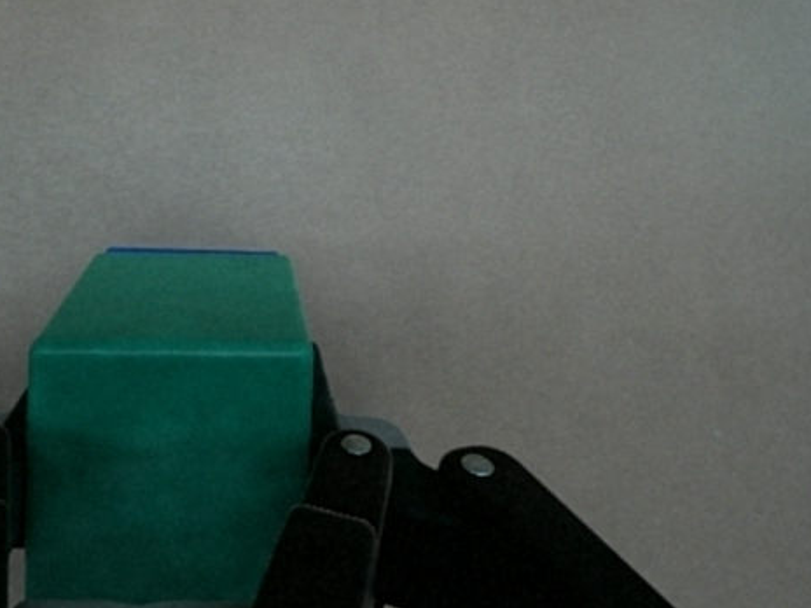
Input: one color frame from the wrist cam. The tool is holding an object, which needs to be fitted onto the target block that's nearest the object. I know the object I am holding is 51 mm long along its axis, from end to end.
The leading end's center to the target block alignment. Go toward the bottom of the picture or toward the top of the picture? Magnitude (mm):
0 mm
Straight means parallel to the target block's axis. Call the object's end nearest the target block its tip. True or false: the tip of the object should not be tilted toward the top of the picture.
True
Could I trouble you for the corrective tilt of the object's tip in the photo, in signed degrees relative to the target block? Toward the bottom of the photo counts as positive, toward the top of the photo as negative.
+19°
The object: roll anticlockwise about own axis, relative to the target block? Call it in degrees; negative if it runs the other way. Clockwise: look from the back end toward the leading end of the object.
2
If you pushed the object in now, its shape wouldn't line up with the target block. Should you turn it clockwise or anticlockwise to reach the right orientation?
Turn it clockwise.
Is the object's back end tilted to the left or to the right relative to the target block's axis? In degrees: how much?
Left, 6°
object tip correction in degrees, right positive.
-6
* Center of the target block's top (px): [189, 343]
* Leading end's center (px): [191, 349]
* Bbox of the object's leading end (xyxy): [90, 250, 290, 445]
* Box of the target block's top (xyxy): [84, 247, 281, 446]
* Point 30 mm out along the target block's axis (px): [195, 357]
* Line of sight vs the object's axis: 26°
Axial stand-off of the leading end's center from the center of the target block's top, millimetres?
Can't tell exactly from nearly end-on: roughly 4 to 24 mm. A look from the side would settle it.
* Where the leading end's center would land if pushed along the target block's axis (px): [188, 343]
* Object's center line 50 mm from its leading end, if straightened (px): [203, 382]
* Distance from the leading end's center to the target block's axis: 0 mm
